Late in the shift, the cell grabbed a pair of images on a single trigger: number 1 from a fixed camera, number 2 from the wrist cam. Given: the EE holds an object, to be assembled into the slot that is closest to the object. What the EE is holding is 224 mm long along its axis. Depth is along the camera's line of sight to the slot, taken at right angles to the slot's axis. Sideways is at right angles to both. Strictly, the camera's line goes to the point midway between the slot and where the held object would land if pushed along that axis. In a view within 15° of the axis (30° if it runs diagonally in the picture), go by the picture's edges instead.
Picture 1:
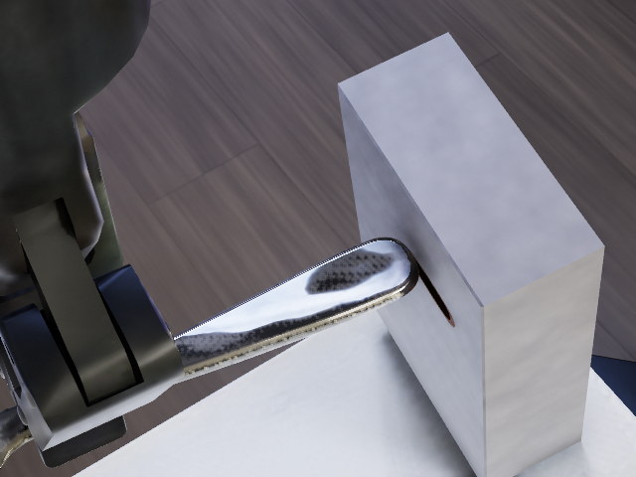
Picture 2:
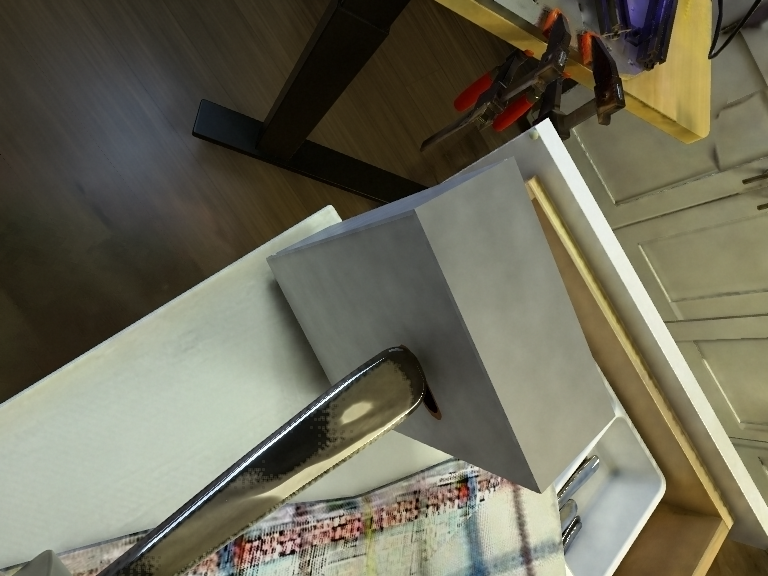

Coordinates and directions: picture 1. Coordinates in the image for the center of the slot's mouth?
(430, 288)
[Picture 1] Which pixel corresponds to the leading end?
(412, 256)
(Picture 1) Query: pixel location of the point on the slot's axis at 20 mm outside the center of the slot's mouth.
(363, 321)
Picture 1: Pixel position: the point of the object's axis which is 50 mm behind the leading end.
(238, 333)
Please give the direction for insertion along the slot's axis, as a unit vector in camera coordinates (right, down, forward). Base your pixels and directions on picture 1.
[0.89, -0.43, 0.15]
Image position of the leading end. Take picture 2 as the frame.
(419, 366)
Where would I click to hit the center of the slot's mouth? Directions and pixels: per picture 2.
(419, 382)
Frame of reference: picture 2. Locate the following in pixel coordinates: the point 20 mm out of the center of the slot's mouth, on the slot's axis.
(366, 423)
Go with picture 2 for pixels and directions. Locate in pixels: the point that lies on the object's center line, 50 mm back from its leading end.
(261, 482)
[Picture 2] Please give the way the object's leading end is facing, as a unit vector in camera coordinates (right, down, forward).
[0.75, -0.45, 0.49]
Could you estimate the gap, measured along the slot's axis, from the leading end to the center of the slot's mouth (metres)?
0.001 m
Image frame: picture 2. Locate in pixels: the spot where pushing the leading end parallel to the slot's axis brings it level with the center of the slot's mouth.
(422, 363)
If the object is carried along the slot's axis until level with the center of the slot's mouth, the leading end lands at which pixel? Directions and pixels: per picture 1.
(416, 254)
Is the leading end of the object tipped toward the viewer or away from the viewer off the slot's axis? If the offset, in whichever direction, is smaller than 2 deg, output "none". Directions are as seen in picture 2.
away
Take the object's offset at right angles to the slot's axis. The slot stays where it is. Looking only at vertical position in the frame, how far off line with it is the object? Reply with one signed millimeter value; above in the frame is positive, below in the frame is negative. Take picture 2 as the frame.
+4 mm
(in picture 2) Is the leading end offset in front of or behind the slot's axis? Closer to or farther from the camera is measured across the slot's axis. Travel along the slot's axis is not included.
in front
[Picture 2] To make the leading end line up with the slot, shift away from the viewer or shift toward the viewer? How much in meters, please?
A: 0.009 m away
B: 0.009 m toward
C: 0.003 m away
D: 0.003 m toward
A
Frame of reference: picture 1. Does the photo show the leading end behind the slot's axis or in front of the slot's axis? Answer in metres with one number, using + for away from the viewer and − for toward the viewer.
-0.003
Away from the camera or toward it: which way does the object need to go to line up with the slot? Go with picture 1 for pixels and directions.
away
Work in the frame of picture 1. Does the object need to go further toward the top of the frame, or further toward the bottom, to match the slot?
Further toward the bottom
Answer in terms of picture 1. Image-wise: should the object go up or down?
Down
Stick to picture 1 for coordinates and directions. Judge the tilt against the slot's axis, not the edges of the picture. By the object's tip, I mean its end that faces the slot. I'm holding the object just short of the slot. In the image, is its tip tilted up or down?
Down
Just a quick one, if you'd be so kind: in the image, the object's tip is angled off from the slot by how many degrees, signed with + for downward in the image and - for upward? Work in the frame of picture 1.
+2°
